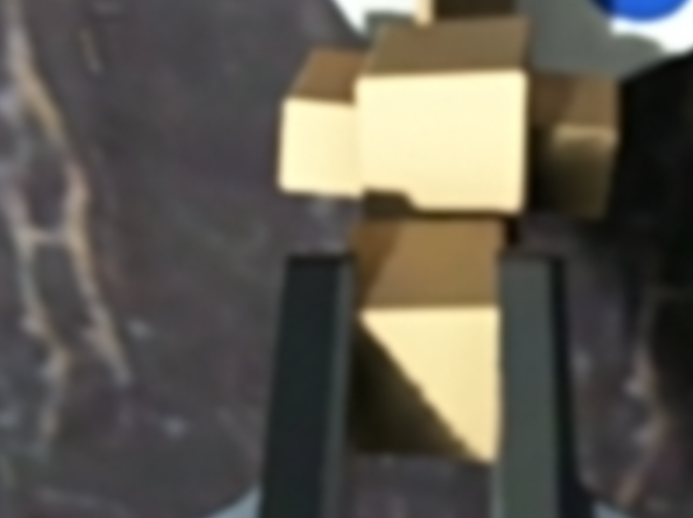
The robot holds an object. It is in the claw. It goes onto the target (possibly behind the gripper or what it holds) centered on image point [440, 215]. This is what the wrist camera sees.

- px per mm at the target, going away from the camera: 7.5
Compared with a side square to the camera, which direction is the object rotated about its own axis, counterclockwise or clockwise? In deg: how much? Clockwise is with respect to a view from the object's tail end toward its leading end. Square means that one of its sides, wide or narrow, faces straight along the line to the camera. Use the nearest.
counterclockwise, 5°
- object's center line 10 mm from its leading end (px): (423, 356)
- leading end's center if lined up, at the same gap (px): (437, 227)
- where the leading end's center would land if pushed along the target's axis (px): (429, 278)
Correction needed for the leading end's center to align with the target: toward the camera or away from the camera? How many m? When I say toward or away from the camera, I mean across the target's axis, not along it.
toward, 0.0088 m
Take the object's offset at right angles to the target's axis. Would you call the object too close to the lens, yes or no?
No
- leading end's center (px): (426, 291)
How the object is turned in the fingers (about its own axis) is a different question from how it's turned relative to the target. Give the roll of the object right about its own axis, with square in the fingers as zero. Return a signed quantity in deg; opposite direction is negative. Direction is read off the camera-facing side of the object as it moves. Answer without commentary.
-3
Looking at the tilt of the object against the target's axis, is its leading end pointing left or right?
left
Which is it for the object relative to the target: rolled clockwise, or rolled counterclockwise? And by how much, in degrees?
counterclockwise, 2°
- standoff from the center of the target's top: 0.0024 m
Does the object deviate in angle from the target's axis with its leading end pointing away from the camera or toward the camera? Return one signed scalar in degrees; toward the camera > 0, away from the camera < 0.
+1
